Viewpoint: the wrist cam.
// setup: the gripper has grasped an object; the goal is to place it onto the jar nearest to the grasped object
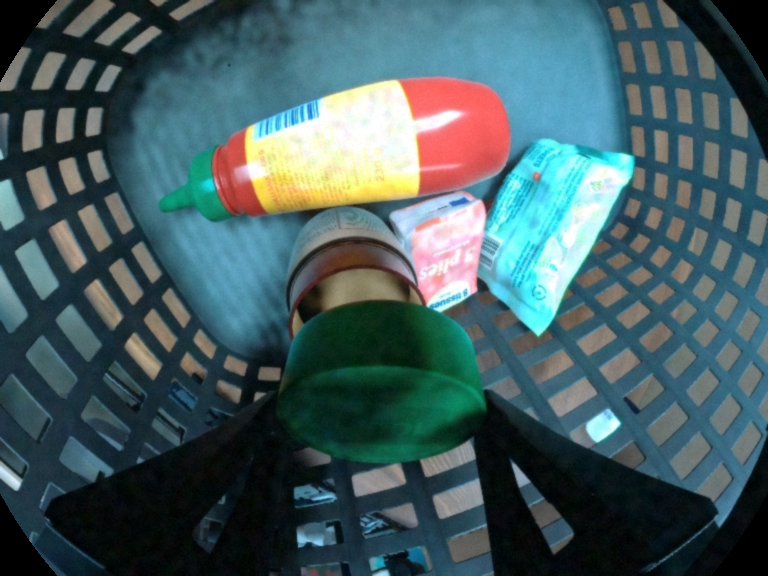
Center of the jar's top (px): (359, 329)
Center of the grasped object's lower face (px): (381, 370)
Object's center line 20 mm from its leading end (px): (381, 418)
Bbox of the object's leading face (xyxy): [289, 298, 474, 414]
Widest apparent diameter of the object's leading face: 184 px
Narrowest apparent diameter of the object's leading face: 115 px
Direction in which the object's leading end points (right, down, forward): [0.01, -0.60, 0.80]
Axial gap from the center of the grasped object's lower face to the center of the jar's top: 22.8 mm
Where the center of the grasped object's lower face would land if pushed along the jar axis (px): (371, 332)

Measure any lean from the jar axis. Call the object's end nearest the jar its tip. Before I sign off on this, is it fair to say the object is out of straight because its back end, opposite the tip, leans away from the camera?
Yes

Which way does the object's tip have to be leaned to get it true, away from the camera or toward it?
Away

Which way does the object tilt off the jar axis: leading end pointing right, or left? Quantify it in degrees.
Right, 12 deg

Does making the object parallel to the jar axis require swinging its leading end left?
Yes

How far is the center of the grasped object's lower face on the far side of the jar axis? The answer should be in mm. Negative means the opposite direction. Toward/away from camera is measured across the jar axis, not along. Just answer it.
3.2

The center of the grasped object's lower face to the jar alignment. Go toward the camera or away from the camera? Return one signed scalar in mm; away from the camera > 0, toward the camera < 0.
-3.2
